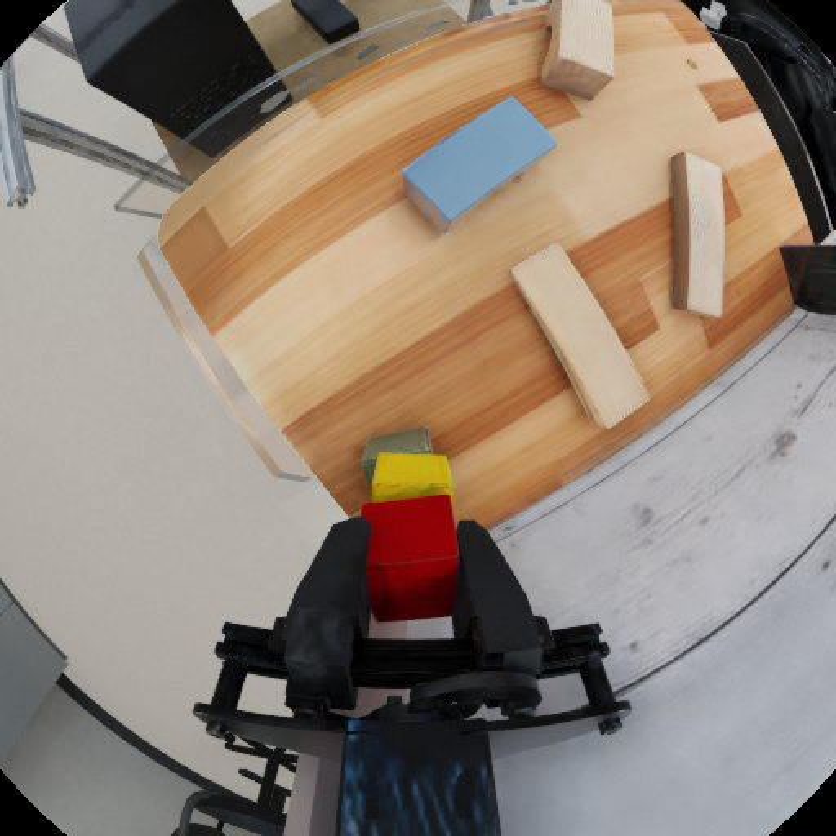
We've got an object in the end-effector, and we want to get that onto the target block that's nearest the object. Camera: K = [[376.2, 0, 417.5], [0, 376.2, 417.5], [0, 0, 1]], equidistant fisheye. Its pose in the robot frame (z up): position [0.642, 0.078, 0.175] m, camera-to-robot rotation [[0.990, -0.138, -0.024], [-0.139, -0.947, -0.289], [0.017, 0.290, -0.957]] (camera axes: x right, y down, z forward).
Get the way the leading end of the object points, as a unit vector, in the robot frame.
[0.01, 0.14, -0.99]
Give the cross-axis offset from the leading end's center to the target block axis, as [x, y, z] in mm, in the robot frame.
[0.1, 0.3, 0.0]
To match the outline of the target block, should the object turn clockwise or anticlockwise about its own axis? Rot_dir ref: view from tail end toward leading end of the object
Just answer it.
clockwise
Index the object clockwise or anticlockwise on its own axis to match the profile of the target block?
clockwise
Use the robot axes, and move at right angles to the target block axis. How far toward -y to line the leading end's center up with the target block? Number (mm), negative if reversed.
0
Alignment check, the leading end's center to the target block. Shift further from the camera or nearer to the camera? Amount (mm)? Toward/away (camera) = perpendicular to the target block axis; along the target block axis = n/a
0 mm
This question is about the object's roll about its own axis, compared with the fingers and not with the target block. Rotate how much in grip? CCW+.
-10°
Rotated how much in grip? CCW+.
+10°
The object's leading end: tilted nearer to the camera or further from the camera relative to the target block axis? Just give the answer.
nearer
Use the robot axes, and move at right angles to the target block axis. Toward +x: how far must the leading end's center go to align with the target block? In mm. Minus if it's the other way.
0
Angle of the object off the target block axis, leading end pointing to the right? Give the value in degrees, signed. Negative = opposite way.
0
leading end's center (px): [411, 529]
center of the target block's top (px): [411, 519]
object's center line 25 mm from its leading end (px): [412, 584]
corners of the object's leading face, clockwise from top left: [361, 503], [449, 492], [456, 551], [378, 560]
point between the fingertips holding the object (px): [411, 548]
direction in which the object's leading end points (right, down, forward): [-0.02, -0.42, 0.91]
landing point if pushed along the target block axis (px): [411, 520]
